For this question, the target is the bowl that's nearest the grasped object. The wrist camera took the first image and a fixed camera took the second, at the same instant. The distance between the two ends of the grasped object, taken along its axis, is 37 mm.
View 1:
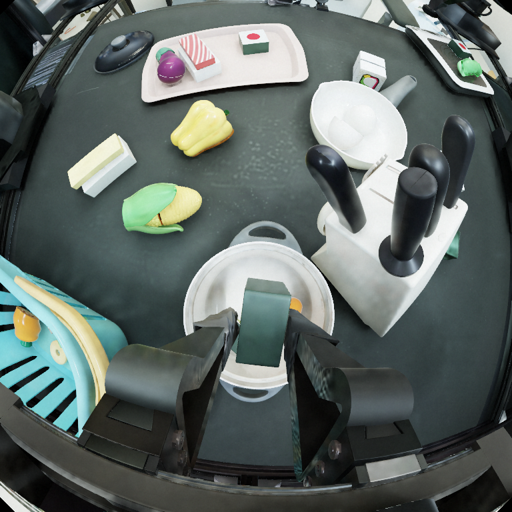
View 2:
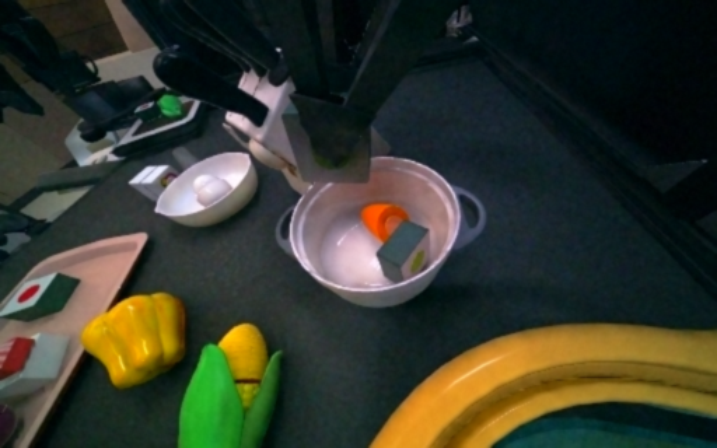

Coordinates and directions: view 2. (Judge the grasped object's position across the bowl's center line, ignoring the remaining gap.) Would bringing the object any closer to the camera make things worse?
No

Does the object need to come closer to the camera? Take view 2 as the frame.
Yes.

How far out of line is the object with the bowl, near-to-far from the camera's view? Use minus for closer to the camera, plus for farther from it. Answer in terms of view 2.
+3 mm

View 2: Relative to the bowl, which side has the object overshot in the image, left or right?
Left

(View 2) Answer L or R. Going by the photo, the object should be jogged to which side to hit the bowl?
R

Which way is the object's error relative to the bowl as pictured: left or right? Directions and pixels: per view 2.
Left

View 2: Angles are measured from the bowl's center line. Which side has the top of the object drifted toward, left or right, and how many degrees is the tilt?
Right, 8°
